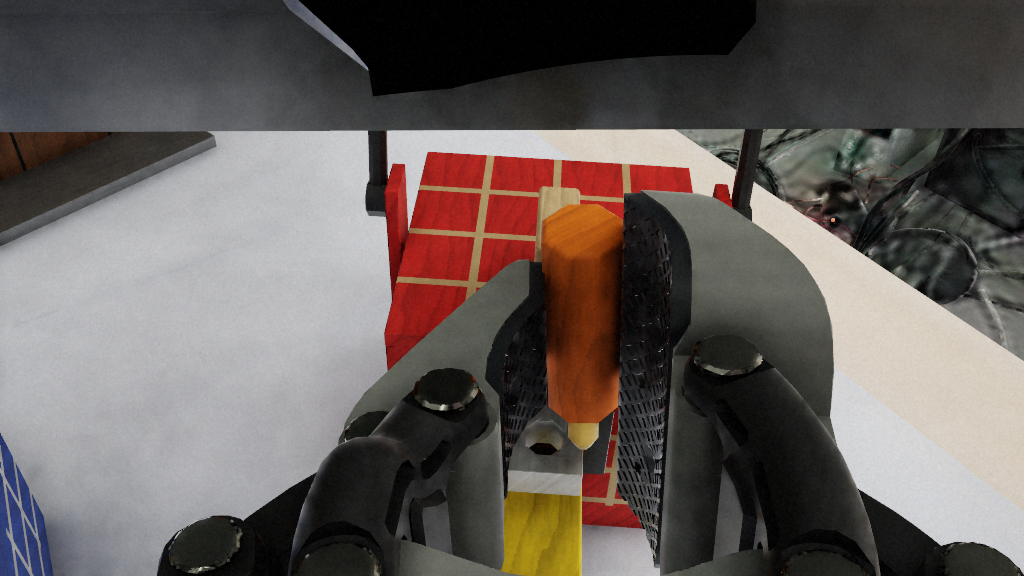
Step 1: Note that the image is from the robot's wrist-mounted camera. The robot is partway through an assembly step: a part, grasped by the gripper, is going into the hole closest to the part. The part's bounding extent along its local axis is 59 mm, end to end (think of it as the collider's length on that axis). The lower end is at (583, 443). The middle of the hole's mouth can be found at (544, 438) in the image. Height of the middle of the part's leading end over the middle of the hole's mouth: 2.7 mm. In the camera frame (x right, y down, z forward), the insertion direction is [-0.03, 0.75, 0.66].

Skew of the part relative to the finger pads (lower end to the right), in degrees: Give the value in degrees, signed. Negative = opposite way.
0
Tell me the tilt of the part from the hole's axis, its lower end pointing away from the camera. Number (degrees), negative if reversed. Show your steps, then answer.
If it were straight, the part would be seen about 40° from end-on
It's seen about 35° from end-on
Its upper end leans 40 - 35 = 5° nearer to the camera, so its lower end points further from the camera
Answer: 5
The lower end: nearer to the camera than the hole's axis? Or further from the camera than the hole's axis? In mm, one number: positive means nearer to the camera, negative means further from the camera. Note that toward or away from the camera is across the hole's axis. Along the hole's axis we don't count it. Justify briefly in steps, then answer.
Lower end at (583, 443), hole at (544, 438)
Gap along the axis ≈ 2.7 mm
Pushed straight in, it lands at (582, 452)
Its miss has a component of 9.5 px nearer to the camera
Scale that way ≈ 3.8 px/mm
Offset = 9.5 / 3.8 = 2.5 mm
Answer: 2.5
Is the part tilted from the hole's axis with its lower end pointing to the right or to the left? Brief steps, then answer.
Lower end at (583, 443)
50 mm back along its center line: (582, 268)
If it were straight, that would be at (608, 252)
The difference has a component of 23.8 px to the left
At about 6.06 px/mm, that's 23.8 / 6.06 = 3.9 mm
Its upper end leans asin(3.9 / 50) = 4° that way, so its lower end points to the right
Answer: right
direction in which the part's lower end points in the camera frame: [0.06, 0.70, 0.71]
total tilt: 7°
